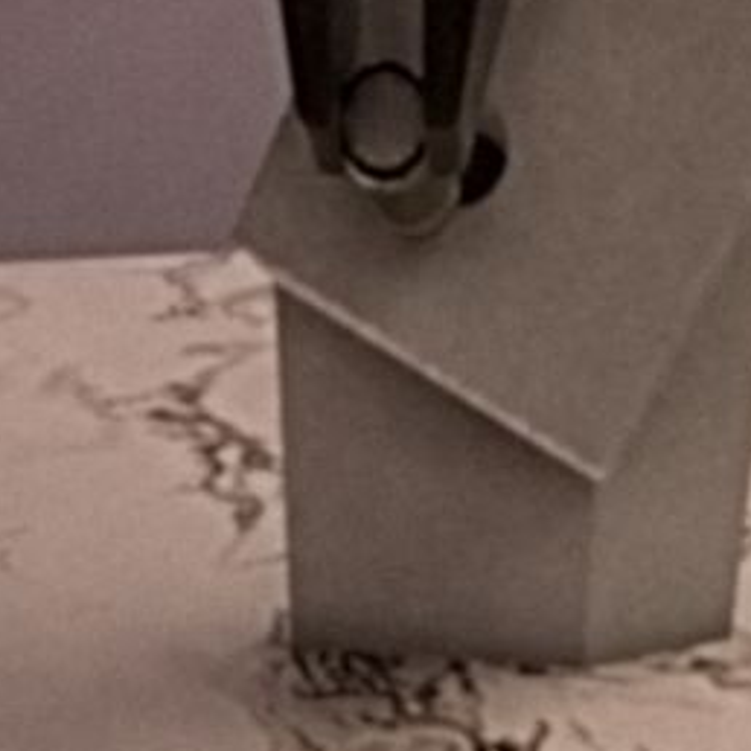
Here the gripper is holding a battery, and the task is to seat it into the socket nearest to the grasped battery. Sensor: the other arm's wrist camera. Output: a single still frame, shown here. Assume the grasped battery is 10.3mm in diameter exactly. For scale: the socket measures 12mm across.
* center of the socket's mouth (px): [459, 148]
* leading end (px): [418, 192]
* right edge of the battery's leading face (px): [460, 192]
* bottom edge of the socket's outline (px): [458, 207]
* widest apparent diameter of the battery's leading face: 99 px
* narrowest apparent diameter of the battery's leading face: 83 px
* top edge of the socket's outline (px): [459, 87]
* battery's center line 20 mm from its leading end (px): [404, 162]

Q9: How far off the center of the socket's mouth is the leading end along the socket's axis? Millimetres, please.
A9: Hard to tell when looking along the axis: roughly 0 to 16 mm. A side view would settle it.
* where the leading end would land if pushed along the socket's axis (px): [419, 194]
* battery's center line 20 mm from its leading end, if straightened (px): [408, 163]

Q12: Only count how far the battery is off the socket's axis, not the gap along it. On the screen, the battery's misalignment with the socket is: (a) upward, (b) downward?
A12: (b) downward

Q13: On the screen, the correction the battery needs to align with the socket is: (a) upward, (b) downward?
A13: (a) upward

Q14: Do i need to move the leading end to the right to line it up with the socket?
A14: yes

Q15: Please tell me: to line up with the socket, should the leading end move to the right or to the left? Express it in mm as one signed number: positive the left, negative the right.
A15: -4.8

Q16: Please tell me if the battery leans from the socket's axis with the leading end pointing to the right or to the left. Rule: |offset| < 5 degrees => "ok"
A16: ok

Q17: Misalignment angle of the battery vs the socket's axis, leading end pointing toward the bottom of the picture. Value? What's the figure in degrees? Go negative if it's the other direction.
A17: 0
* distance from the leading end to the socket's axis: 6.7 mm
